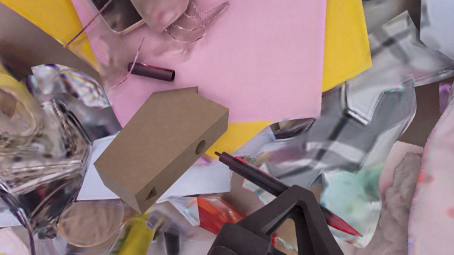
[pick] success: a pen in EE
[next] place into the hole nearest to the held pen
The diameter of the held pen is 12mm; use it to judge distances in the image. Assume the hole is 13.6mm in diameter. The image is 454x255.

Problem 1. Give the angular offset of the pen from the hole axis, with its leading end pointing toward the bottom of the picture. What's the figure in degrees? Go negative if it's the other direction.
-0.5

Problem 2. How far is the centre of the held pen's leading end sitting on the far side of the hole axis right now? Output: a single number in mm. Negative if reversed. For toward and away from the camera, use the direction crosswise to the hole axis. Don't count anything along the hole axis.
5.8

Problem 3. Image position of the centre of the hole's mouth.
(200, 147)

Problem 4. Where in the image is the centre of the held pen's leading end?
(214, 152)

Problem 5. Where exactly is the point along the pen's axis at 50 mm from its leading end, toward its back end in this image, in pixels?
(269, 183)

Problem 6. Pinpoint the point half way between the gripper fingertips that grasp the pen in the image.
(300, 194)

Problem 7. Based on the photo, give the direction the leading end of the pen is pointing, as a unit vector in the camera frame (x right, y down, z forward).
[-0.83, -0.43, 0.36]

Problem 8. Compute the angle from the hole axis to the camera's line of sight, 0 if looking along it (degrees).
65.2°

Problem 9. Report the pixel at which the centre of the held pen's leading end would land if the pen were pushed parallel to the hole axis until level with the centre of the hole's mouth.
(204, 146)

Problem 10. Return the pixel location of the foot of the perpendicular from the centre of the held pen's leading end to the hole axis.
(210, 153)
